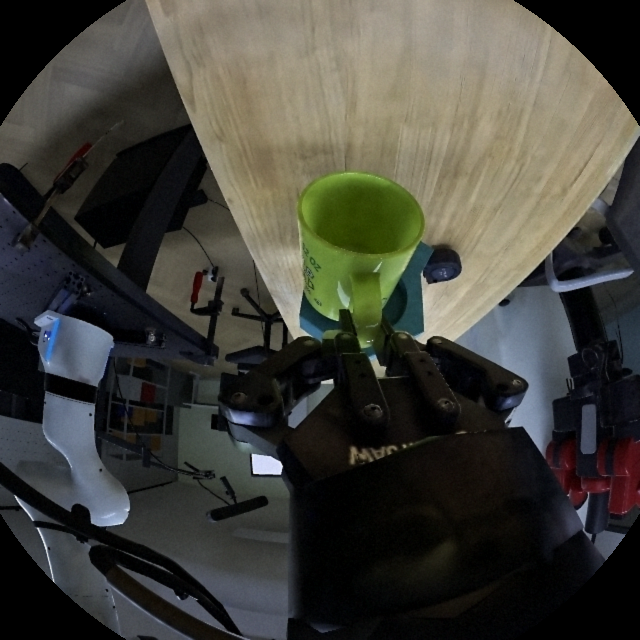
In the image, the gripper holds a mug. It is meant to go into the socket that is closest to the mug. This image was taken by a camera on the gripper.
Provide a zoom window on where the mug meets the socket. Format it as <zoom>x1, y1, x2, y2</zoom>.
<zoom>220, 170, 460, 410</zoom>
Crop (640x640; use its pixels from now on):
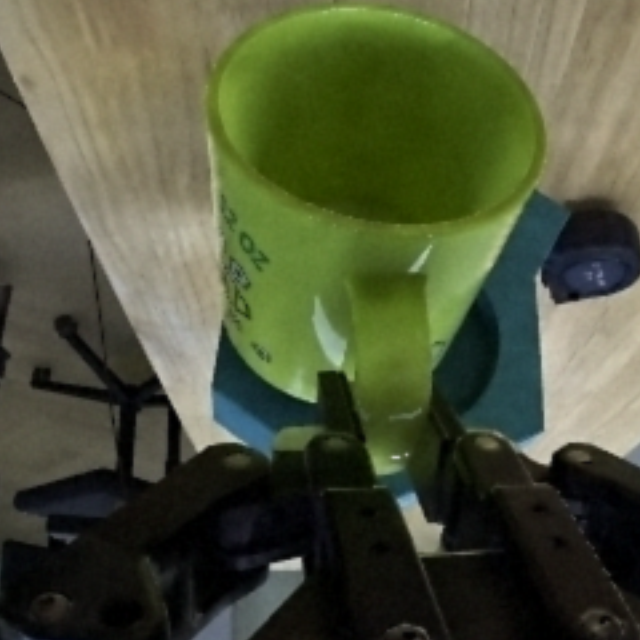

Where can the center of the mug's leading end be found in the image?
(339,298)

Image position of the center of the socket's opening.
(388,322)

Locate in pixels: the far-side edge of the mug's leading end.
(369,213)

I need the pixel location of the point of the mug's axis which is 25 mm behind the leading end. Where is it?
(348,258)

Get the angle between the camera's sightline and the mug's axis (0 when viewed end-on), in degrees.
32

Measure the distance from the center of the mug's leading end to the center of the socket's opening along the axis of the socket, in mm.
14.0

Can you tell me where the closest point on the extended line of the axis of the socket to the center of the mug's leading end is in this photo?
(396,303)

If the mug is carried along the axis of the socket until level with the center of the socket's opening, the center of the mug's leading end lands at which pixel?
(334,318)

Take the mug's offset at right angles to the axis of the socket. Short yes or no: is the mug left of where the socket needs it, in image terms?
Yes
